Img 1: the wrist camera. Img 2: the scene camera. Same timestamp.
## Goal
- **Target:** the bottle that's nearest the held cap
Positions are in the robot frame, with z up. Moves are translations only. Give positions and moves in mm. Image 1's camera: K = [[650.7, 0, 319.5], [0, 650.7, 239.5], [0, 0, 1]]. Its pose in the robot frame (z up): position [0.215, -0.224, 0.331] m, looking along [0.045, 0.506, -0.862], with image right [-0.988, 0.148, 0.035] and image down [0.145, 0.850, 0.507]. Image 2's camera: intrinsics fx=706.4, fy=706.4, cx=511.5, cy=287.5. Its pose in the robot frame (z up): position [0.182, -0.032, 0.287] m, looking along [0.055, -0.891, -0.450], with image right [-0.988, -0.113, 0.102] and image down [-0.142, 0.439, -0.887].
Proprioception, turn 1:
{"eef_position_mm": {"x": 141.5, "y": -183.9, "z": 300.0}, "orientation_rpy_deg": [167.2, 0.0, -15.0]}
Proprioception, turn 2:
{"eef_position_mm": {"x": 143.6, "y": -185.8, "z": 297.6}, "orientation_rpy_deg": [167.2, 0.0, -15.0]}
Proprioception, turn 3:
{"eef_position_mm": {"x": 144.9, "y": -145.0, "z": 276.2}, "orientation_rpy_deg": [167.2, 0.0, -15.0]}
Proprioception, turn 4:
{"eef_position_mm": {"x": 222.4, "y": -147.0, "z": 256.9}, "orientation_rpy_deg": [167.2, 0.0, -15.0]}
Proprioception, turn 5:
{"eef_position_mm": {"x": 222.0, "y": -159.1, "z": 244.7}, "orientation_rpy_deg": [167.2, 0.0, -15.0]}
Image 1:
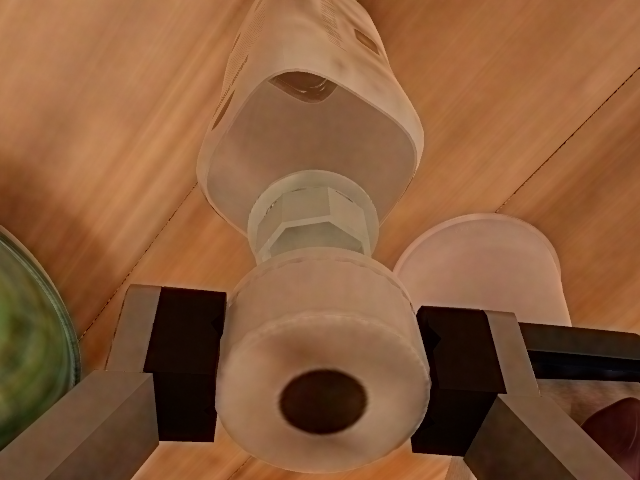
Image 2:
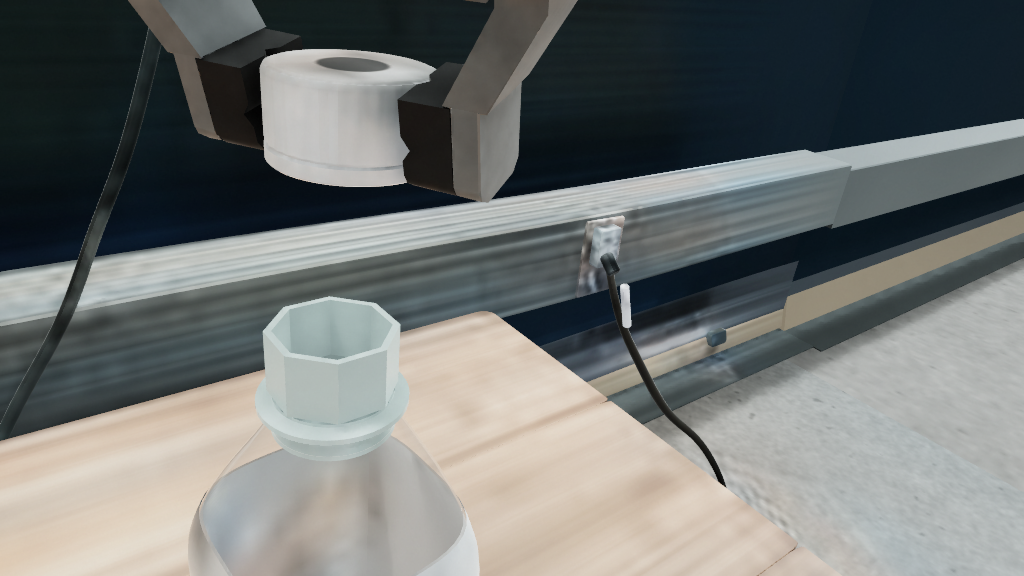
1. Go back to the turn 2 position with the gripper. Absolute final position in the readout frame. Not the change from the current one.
{"x": 143.6, "y": -185.8, "z": 297.6}
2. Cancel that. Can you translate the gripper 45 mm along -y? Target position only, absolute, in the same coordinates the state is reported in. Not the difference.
{"x": 222.0, "y": -204.1, "z": 244.7}
